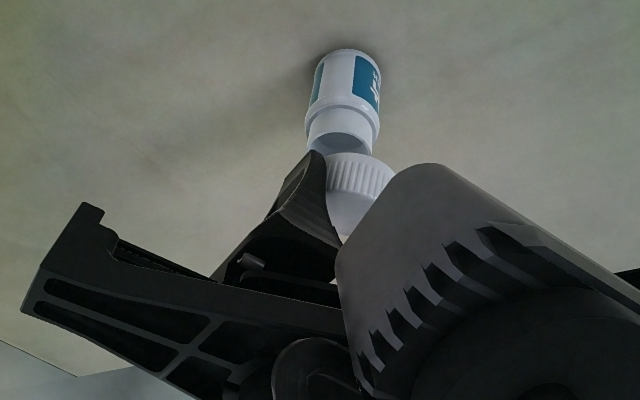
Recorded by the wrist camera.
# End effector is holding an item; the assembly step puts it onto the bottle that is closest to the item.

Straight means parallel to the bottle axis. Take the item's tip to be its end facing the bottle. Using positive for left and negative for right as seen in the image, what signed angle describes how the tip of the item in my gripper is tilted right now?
-5.4°

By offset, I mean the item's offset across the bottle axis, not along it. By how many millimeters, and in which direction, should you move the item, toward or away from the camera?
9 mm away from the camera

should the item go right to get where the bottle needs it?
no

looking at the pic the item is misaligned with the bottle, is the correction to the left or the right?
to the left

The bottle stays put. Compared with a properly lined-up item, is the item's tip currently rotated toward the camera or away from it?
The tip is rotated 10.7° toward the camera.
